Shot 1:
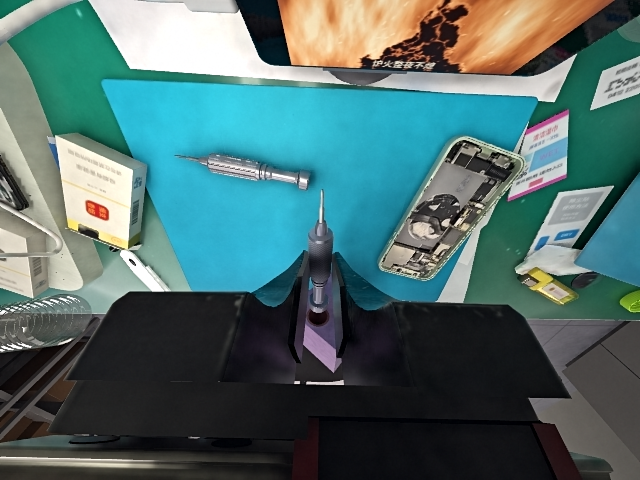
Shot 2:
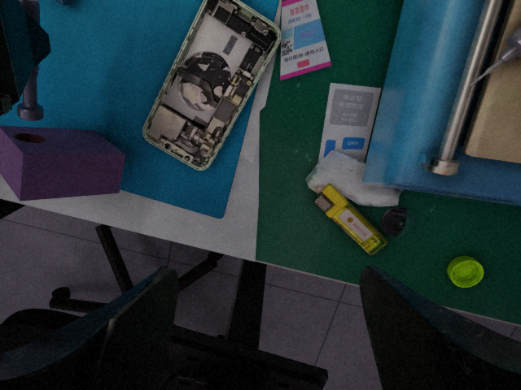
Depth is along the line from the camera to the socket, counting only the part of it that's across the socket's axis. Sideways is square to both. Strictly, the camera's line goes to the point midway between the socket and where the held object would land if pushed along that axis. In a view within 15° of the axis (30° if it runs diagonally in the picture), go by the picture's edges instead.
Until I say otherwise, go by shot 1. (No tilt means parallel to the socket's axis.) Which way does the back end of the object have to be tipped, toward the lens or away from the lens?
Away from the lens
